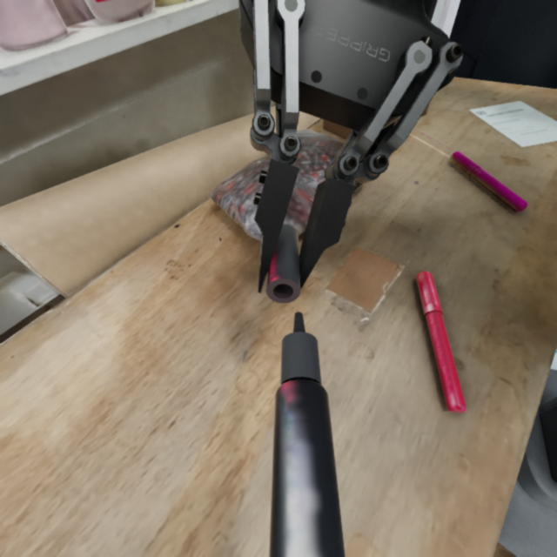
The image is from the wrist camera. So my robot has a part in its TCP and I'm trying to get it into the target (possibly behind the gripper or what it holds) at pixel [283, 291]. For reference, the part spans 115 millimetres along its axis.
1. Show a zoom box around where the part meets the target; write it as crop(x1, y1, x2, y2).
crop(200, 210, 410, 420)
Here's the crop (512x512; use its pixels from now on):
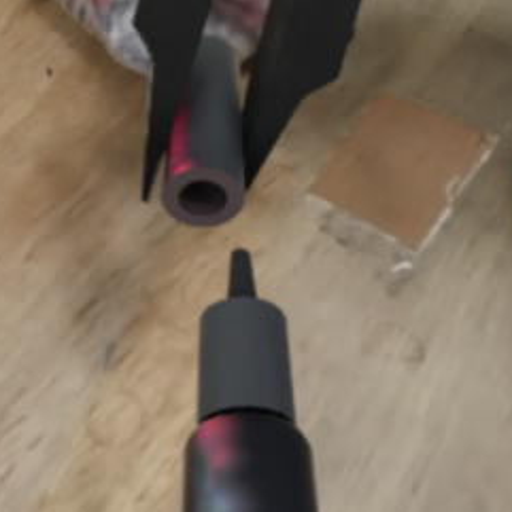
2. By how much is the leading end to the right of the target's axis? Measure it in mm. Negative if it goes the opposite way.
6.1
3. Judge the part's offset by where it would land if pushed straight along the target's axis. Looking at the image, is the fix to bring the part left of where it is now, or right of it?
The fix is to bring it left.
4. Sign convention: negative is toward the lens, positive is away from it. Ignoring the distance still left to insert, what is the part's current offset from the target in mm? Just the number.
-10.4
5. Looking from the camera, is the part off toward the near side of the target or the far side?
Near side
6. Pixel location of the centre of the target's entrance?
(202, 198)
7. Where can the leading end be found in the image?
(240, 253)
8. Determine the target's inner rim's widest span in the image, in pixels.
49
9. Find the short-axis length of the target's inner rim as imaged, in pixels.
35
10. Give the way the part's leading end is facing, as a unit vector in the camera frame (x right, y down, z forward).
[0.03, -0.66, 0.75]
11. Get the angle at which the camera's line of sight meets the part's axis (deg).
49
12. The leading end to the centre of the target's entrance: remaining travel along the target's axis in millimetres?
22.5 mm
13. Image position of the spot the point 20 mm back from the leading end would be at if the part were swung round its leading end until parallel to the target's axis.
(244, 374)
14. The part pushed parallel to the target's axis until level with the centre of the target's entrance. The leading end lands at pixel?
(237, 155)
